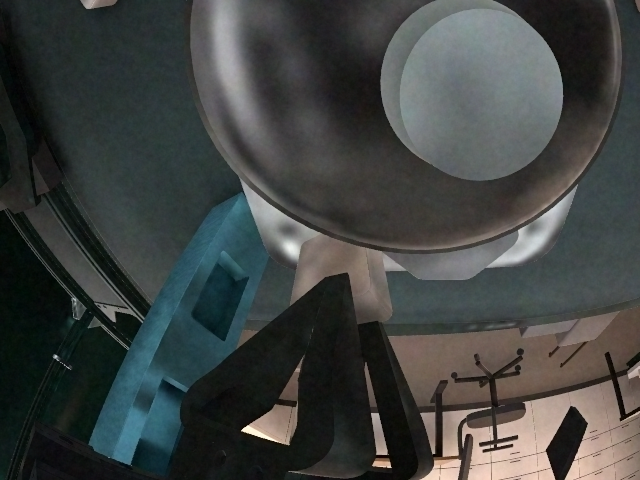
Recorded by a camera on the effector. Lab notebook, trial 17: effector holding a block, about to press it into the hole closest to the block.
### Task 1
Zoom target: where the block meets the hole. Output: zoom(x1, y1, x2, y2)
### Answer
zoom(130, 160, 450, 480)
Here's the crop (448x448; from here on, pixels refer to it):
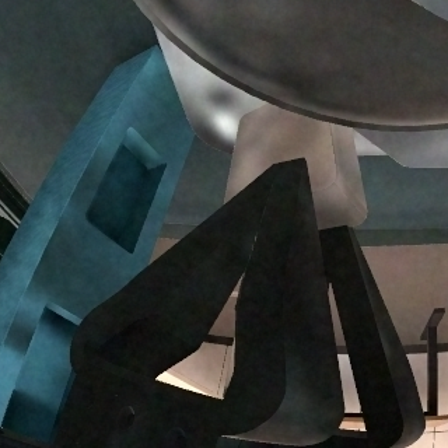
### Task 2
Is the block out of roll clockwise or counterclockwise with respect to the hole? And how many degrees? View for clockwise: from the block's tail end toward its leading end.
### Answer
counterclockwise, 2°
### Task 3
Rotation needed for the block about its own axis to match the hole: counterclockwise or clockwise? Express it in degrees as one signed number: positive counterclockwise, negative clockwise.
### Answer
-2
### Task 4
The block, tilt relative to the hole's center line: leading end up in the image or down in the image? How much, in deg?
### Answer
down, 4°
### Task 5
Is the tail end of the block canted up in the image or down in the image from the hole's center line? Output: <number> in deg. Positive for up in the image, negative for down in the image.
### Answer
+4
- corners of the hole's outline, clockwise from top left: [130, 124], [167, 163], [132, 255], [83, 218]
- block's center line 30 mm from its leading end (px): [328, 149]
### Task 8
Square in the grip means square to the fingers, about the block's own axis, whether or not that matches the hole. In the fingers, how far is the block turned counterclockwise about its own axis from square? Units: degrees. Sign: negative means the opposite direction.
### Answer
+1
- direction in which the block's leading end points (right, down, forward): [-0.83, 0.34, 0.43]
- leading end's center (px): [248, 177]
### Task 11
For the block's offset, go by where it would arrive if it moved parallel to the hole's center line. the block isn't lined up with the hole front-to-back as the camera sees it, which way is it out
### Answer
back, away from the camera
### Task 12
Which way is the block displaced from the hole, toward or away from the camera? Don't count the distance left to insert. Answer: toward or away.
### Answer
away
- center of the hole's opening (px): [130, 187]
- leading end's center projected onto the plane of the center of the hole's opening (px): [156, 198]
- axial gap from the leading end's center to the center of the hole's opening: 44.6 mm
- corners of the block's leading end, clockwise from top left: [238, 115], [271, 151], [261, 242], [219, 209]
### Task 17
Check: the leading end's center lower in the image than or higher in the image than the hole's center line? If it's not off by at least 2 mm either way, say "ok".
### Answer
lower
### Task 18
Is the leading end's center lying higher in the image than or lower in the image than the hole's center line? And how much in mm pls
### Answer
lower, 6.6 mm
